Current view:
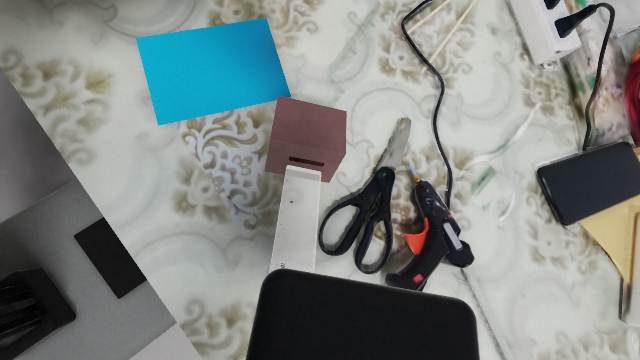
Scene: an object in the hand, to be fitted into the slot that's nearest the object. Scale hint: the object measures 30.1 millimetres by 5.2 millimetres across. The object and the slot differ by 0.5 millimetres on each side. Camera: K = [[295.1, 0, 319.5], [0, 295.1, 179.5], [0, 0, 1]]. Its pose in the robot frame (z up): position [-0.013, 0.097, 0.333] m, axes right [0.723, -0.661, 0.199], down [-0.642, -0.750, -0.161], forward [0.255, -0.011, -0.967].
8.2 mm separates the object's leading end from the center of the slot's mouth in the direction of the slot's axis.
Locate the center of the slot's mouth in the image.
(306, 161)
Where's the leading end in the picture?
(303, 169)
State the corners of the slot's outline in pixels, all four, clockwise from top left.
(289, 156), (324, 163), (322, 166), (288, 160)
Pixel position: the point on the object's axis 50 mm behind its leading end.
(297, 221)
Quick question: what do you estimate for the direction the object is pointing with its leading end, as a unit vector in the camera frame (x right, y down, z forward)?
[0.06, -0.81, 0.59]
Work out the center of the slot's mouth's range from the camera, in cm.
25.8 cm
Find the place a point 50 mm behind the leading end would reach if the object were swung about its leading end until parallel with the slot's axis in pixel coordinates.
(298, 224)
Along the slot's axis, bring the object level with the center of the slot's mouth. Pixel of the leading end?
(304, 161)
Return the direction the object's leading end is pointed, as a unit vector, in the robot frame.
[0.71, 0.56, -0.43]
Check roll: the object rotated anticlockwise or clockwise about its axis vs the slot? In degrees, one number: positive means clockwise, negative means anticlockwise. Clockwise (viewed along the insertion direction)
0
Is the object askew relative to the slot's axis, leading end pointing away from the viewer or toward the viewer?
Away
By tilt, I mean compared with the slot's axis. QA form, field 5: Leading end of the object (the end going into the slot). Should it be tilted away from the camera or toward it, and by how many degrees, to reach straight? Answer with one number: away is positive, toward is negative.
-5°
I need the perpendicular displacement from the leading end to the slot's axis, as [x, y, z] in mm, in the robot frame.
[1.2, -0.9, 0.9]
